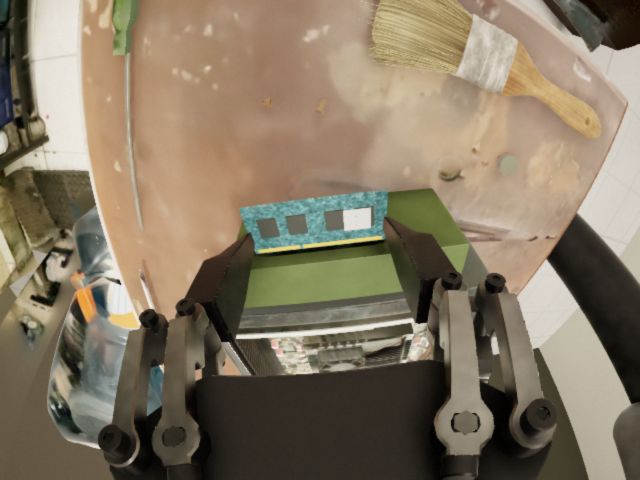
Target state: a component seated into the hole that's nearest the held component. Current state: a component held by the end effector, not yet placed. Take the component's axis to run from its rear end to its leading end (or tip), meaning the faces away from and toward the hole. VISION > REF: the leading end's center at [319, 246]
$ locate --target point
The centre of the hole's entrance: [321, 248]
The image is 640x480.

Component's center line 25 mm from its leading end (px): [313, 207]
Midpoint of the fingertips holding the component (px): [317, 227]
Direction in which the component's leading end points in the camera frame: [0.12, 0.71, 0.69]
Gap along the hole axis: 1.7 mm
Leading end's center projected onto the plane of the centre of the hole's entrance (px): [320, 248]
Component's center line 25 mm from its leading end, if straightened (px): [313, 204]
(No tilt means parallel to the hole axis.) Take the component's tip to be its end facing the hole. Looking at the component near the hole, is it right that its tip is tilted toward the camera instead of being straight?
No
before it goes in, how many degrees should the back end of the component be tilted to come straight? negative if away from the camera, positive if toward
-5.1°
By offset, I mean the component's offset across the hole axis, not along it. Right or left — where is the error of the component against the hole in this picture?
Left
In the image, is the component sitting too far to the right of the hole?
No
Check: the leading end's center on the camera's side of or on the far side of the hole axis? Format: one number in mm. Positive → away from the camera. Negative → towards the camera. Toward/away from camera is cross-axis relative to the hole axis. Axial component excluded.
-0.3
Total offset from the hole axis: 0.9 mm
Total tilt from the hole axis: 5.1°
